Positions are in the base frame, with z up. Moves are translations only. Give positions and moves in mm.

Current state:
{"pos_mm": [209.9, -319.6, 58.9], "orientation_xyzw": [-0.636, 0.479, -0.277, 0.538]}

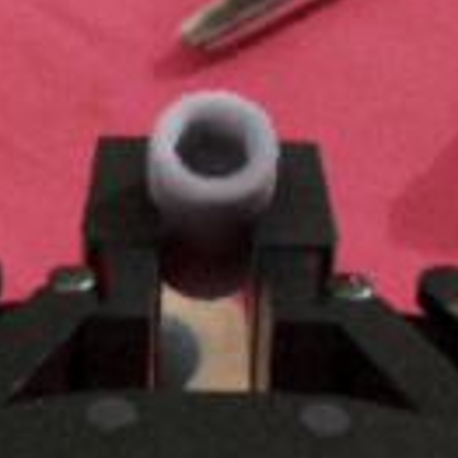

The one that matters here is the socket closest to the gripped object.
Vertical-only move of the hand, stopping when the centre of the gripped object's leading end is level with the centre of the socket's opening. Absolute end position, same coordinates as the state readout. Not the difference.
[209.9, -319.6, 40.9]
